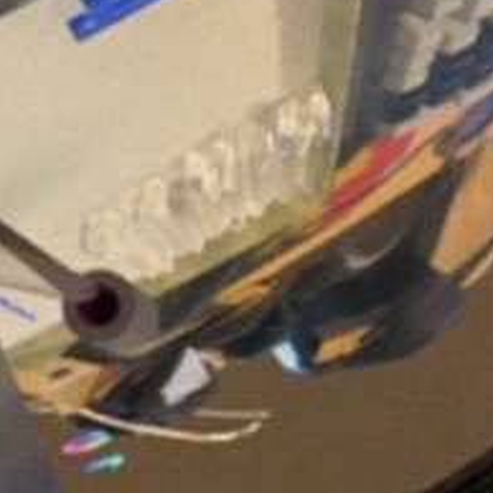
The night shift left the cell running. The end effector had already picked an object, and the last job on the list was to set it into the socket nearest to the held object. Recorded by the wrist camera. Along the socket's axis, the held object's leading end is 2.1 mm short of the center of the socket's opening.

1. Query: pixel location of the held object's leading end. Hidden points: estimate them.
[91, 291]

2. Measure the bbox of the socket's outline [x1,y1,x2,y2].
[78, 285, 117, 325]

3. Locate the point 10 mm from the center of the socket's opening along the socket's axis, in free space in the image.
[89, 301]

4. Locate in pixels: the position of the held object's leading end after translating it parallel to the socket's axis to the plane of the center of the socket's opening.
[93, 292]

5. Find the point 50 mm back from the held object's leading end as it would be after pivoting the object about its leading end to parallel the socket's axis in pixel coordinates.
[41, 261]

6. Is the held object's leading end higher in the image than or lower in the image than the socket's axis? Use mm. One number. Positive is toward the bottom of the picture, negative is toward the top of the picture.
-4.1

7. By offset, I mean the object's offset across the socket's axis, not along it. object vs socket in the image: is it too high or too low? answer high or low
high

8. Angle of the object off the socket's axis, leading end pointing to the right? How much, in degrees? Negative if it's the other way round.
4

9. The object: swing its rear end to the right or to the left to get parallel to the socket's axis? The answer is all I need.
right

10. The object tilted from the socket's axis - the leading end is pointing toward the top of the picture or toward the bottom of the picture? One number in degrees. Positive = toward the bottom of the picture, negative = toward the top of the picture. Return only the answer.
-3
